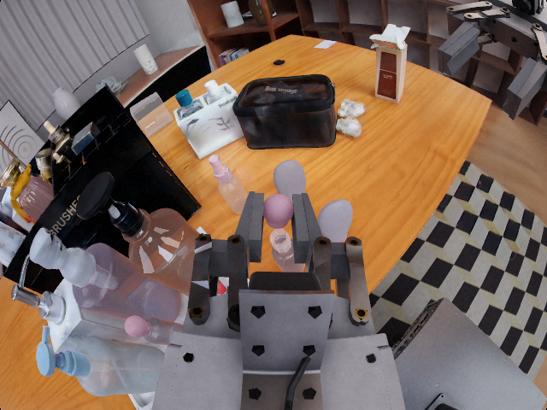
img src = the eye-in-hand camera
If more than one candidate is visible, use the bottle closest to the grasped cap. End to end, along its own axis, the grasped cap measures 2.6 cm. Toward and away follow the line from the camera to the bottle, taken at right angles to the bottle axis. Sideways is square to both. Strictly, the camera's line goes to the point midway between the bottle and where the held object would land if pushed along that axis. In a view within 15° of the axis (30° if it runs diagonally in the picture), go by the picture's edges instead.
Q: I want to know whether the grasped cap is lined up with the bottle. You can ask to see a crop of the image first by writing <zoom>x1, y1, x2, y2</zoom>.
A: <zoom>220, 180, 320, 280</zoom>
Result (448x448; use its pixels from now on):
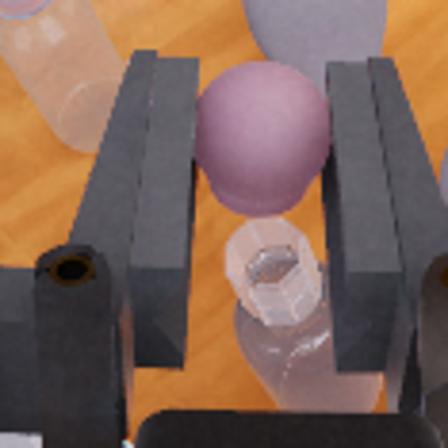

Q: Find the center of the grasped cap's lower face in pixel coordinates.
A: (258, 176)

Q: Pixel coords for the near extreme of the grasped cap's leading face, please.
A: (277, 216)

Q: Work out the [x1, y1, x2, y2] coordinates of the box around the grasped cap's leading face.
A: [207, 137, 309, 218]

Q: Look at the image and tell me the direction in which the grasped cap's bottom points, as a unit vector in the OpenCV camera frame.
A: [-0.03, 0.66, 0.75]

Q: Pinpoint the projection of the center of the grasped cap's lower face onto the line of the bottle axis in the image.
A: (232, 186)

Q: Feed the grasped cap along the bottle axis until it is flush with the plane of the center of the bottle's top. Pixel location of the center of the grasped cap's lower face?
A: (287, 243)
